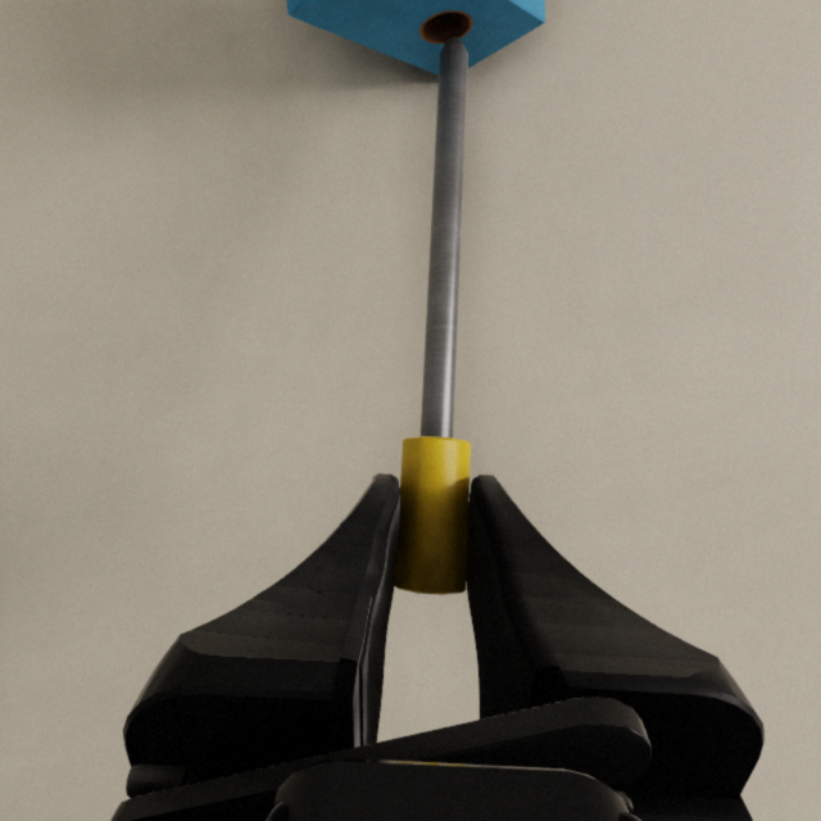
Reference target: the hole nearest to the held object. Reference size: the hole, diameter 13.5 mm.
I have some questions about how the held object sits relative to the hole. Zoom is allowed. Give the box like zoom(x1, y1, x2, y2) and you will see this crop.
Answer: zoom(330, 0, 560, 230)
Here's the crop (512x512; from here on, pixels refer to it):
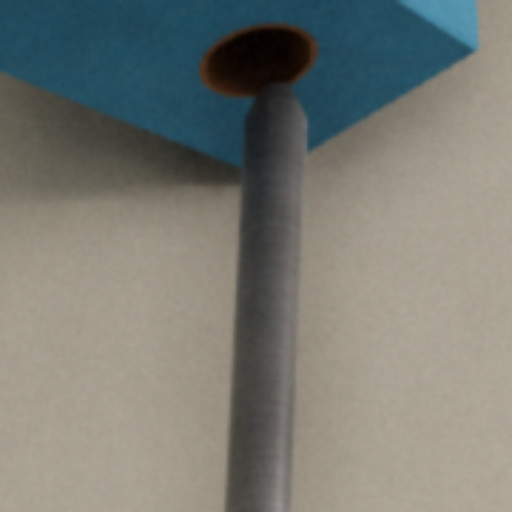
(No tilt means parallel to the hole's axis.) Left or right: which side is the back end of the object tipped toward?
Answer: Left
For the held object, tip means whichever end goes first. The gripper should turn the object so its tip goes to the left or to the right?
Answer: So the tip goes to the left.
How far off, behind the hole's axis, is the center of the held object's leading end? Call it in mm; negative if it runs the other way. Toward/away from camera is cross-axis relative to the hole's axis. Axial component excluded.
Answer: 0
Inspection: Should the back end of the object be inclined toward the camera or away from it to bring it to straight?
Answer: The back end should be inclined 20° away from the camera.
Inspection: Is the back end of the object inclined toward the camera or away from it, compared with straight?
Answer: The back end is inclined 20° toward the camera.
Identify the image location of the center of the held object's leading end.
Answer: (276, 98)
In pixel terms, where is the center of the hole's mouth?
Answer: (258, 62)
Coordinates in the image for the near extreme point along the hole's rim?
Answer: (254, 29)
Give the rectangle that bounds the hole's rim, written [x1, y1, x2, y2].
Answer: [205, 28, 311, 93]
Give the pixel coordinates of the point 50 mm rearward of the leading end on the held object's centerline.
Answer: (260, 453)
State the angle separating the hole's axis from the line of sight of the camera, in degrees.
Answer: 62°
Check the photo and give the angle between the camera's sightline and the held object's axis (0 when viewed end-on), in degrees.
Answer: 44°
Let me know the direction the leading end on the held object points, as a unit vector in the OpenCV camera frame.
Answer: [0.05, -0.98, 0.19]
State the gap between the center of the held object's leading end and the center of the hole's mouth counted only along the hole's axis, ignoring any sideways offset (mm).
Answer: 4 mm
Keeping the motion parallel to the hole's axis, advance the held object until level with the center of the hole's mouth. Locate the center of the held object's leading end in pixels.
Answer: (273, 60)
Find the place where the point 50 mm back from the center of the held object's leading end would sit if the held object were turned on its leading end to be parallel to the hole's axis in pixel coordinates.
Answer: (315, 503)
